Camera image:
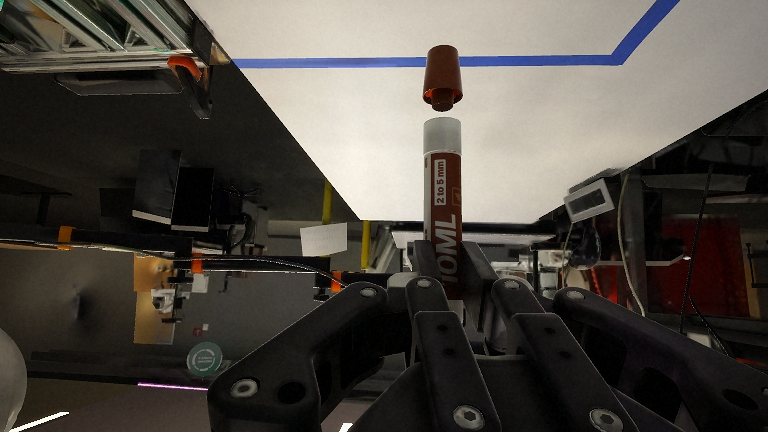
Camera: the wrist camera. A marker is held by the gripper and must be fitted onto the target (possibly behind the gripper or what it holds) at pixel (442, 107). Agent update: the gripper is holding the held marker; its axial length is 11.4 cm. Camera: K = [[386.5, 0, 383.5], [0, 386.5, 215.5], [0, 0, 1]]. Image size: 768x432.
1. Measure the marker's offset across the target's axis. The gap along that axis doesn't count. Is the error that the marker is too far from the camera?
Yes
